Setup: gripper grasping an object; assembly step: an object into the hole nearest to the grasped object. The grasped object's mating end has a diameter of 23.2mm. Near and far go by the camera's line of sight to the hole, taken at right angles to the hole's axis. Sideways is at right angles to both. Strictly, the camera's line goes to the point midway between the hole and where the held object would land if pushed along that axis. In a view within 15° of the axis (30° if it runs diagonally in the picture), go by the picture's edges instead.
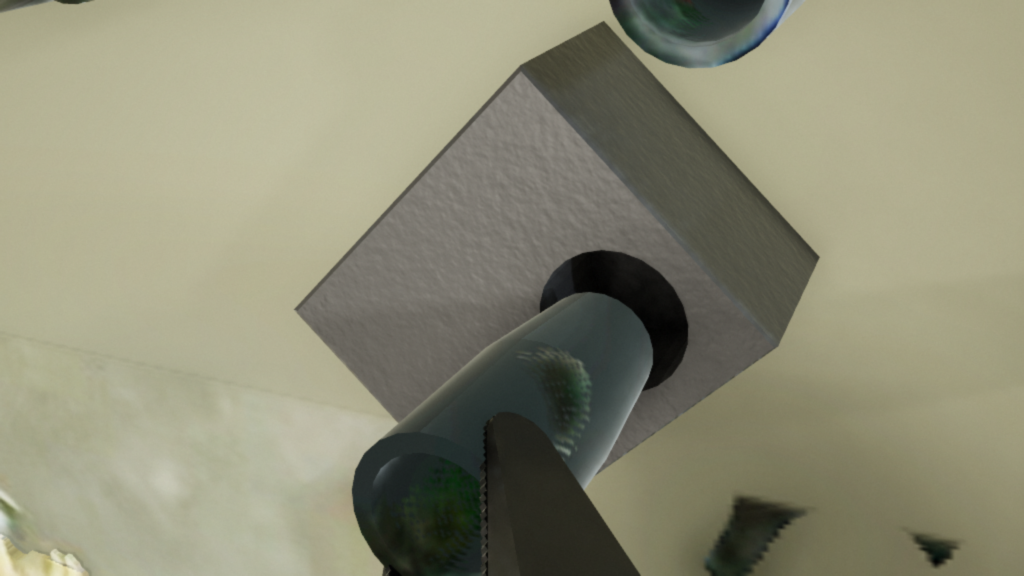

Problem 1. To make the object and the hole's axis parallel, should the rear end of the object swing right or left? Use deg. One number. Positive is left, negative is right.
-2

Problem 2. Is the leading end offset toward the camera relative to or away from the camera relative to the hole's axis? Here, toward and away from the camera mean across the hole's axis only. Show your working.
Leading end at x=596, y=347, hole at x=611, y=323
Gap along the axis ≈ 3.2 mm
Pushed straight in, it lands at x=603, y=339
Its miss has a component of 17.8 px away from the camera
Scale that way ≈ 5.34 px/mm
Offset = 17.8 / 5.34 = 3.3 mm
=> Away
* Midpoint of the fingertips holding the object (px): x=460, y=468
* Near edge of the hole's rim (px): x=655, y=268
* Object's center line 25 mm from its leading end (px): x=531, y=419
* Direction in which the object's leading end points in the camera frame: [0.43, -0.35, 0.83]
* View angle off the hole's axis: 31°
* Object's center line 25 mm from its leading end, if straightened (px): x=536, y=423
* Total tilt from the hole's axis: 2°
